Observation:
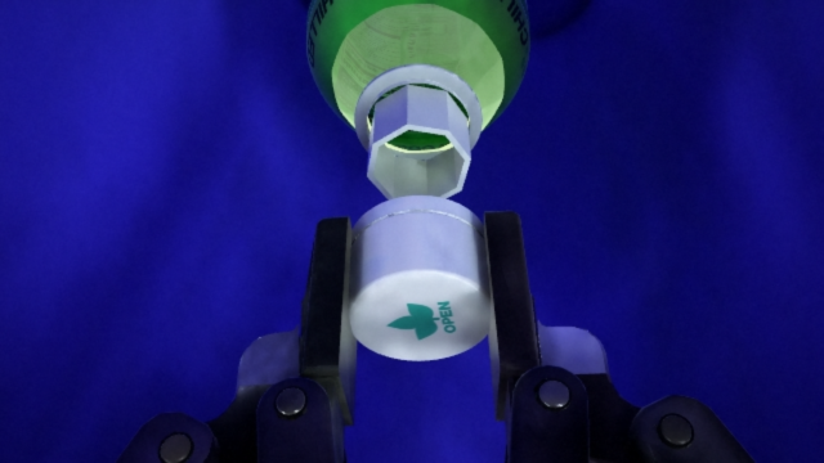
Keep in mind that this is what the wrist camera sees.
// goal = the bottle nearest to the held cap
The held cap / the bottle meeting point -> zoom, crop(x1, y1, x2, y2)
crop(230, 40, 560, 370)
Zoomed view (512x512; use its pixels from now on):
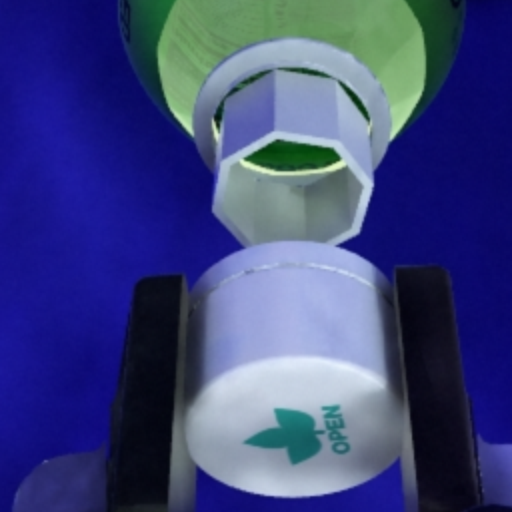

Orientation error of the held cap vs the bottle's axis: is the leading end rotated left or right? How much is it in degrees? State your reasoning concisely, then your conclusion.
Leading end at [292, 315]
20 mm back along its center line: [296, 431]
If it were straight, that would be at [293, 423]
The difference has a component of 3.0 px right
At about 7.9 px/mm, that's 3.0 / 7.9 = 0.4 mm
Its rear end leans asin(0.4 / 20) = 1° that way, so its leading end points left
So: 1° left

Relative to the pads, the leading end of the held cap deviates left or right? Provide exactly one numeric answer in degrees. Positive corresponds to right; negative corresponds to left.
-1

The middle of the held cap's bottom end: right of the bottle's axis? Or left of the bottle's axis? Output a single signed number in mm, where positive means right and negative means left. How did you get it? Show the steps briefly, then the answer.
Leading end at [292, 315], bottle at [292, 198]
Gap along the axis ≈ 21.2 mm
Pushed straight on, it lands at [291, 220]
Its miss has a component of 0.7 px left
Scale that way ≈ 6.61 px/mm
Offset = 0.7 / 6.61 = 0.1 mm
So: -0.1

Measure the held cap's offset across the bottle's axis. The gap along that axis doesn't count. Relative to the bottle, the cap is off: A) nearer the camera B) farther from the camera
B

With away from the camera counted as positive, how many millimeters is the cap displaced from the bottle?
4.4 mm

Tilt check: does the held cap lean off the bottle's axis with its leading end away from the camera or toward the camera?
Toward

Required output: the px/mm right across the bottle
6.7

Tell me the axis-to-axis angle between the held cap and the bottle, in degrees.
5
